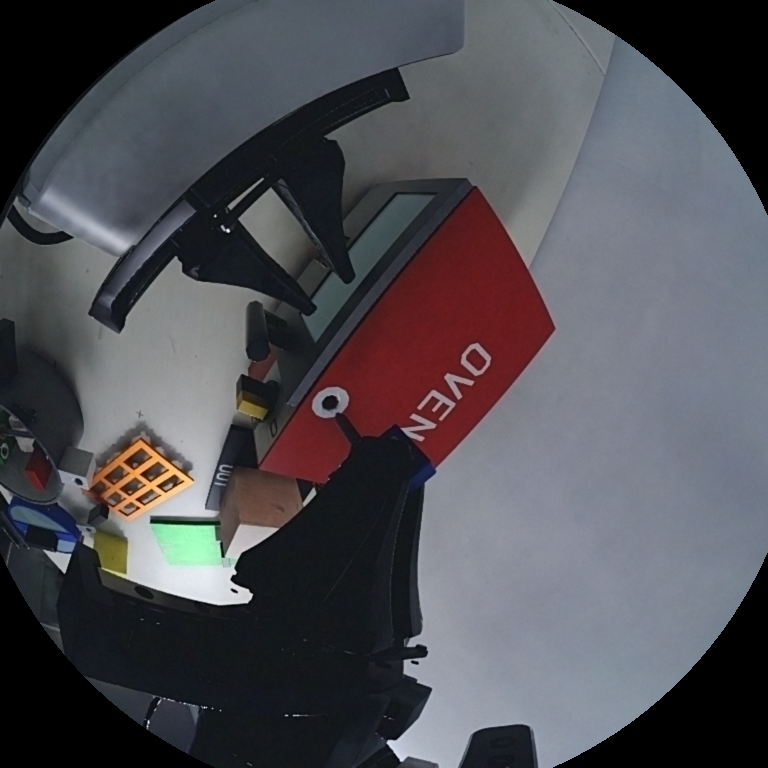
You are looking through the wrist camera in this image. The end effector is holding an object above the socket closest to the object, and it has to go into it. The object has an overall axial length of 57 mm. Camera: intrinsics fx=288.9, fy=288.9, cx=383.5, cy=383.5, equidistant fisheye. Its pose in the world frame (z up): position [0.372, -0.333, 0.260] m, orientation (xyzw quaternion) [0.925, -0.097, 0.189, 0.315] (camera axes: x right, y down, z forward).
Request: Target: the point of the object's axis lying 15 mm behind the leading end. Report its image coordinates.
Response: [349, 431]

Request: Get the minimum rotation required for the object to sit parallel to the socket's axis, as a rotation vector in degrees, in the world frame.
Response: [3, -6, 0]

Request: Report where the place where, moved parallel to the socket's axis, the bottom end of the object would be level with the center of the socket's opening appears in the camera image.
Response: [331, 401]

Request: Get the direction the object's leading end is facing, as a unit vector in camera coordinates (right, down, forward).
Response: [-0.50, -0.47, 0.73]

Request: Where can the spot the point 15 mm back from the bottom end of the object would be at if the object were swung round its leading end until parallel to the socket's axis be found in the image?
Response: [346, 433]

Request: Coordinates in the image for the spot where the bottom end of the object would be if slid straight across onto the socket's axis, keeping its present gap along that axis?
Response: [336, 415]

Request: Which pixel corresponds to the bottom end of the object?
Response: [337, 413]

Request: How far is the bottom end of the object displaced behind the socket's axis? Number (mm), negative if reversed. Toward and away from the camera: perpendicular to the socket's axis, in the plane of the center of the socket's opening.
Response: -0.6

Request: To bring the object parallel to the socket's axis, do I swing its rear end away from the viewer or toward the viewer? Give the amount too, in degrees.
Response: 2° away

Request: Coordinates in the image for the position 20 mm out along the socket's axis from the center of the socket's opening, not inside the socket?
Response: [342, 427]

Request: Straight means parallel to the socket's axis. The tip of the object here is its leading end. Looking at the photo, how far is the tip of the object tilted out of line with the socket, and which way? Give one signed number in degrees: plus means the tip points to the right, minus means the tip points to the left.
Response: -6°

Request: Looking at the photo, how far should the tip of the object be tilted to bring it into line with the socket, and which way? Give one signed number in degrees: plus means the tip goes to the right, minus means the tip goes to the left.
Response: 6°

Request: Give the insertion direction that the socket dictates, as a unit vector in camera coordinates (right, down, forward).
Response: [-0.41, -0.55, 0.73]

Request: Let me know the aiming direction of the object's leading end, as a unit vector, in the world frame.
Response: [-0.10, -0.05, -0.99]

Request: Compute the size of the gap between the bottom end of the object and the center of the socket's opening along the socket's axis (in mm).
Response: 10.3

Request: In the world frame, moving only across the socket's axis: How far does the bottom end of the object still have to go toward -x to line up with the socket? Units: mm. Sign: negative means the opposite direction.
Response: 0.6

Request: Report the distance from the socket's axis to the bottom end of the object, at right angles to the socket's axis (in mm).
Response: 0.9
